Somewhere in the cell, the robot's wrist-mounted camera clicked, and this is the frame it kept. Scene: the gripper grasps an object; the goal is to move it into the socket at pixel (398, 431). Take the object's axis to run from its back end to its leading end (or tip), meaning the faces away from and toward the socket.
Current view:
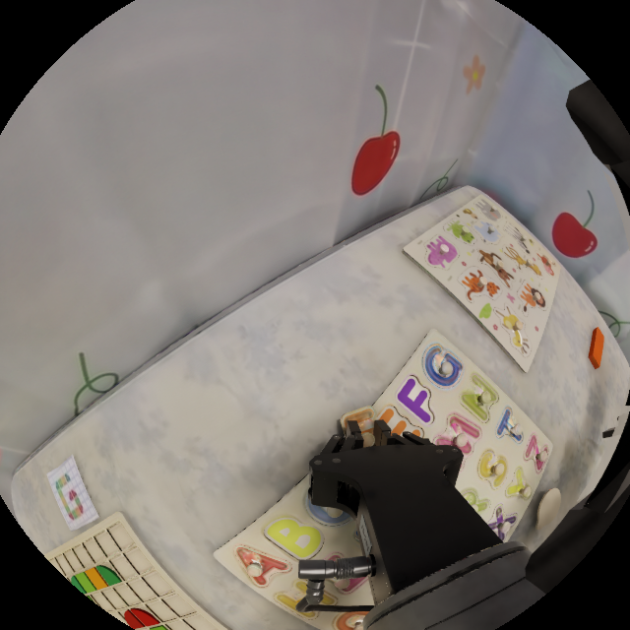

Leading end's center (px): x=365, y=435
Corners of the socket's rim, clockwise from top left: x=388, y=401, x=427, y=431, x=407, y=461, x=366, y=429
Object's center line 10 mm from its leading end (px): x=368, y=436
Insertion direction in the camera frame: [-0.05, 0.47, 0.88]
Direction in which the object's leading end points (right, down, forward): [-0.03, 0.40, 0.92]
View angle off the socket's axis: 21°
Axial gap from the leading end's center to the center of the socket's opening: 6 mm
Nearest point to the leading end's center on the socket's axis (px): x=401, y=431
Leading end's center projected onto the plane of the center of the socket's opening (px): x=363, y=435
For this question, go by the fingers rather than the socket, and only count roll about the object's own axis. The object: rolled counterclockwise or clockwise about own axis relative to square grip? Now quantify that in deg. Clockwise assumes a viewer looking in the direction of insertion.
20° counterclockwise
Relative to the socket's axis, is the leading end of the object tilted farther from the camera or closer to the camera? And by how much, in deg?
1° farther
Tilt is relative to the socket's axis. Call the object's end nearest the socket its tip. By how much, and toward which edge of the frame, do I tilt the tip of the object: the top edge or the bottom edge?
5° toward the bottom edge
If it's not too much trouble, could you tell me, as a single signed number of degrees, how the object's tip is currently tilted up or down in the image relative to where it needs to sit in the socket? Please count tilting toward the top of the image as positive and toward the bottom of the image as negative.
+5°
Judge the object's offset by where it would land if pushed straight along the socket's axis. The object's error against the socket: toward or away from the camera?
Toward
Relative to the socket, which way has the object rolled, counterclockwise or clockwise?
Clockwise
